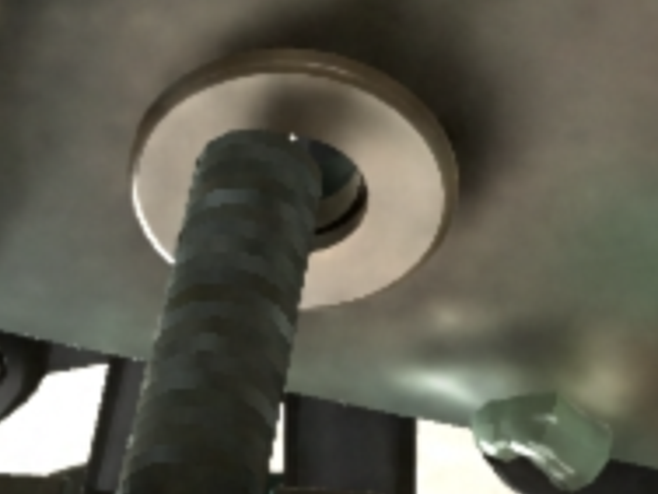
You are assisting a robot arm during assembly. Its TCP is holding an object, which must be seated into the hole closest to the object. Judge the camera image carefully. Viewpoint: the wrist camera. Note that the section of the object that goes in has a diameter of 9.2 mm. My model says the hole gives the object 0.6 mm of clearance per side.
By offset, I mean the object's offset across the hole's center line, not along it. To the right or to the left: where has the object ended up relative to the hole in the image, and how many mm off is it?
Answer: To the left, 2.5 mm
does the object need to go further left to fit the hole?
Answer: no
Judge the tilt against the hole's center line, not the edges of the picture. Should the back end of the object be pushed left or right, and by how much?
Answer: Right, 3°
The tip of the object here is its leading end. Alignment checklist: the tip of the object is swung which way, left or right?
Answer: right
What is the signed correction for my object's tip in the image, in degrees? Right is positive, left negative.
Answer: -3°
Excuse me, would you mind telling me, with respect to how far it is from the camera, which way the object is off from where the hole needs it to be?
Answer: Too near the camera
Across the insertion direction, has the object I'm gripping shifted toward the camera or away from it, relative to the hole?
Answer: It has shifted toward the camera.
